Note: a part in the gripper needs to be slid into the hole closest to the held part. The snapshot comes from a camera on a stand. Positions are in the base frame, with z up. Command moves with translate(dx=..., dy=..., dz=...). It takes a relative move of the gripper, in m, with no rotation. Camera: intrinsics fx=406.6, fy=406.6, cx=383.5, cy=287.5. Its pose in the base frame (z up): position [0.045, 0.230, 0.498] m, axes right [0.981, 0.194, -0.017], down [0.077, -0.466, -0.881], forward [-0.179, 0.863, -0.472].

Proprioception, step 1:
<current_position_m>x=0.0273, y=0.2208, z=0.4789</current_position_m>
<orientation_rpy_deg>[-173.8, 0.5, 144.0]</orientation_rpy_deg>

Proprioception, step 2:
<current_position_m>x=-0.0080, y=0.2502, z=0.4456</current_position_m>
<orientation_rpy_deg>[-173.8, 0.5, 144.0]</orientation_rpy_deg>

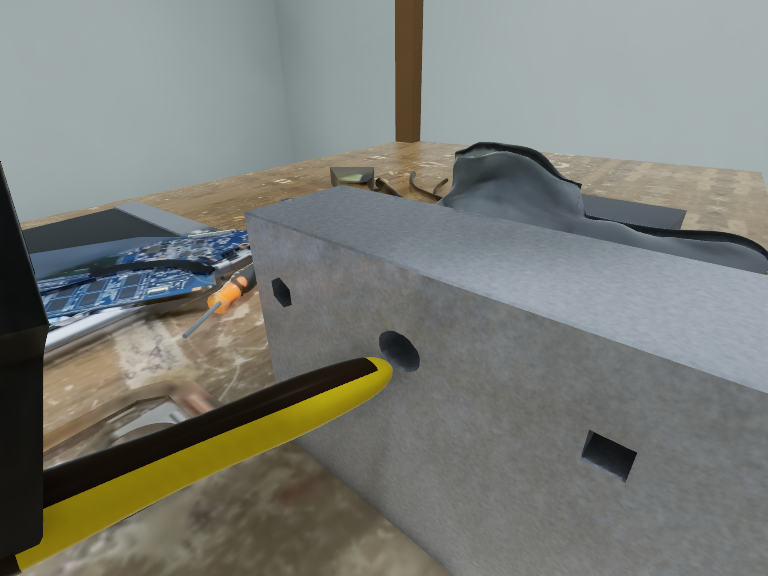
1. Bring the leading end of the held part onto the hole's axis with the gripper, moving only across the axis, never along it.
translate(dx=0.0007, dy=-0.0004, dz=0.0029)

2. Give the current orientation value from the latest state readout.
[-173.8, 0.5, 144.0]
